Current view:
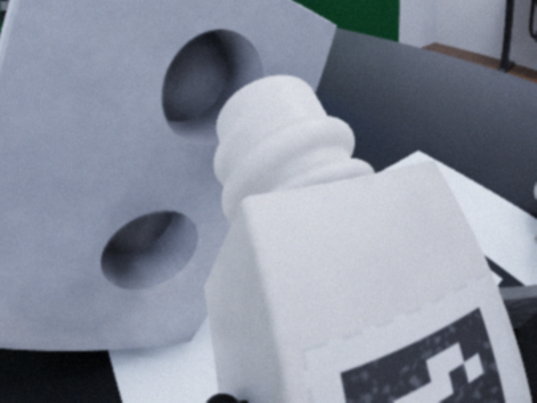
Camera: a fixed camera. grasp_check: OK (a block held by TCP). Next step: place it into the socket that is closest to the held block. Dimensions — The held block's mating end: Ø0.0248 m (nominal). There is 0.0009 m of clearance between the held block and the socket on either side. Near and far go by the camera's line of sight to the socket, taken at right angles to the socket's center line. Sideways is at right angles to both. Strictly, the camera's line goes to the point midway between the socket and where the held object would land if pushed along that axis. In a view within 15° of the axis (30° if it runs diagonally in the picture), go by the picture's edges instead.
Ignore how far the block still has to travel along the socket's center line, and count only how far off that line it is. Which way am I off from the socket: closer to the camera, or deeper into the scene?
Deeper into the scene.
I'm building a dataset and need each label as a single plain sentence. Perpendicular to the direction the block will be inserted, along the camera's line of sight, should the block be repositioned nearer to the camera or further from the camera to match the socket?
It should be repositioned nearer to the camera.
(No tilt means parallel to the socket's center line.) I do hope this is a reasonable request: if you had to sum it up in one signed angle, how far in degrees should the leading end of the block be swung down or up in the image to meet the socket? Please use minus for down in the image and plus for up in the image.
-28°
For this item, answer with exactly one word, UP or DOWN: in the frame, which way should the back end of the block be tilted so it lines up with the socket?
UP
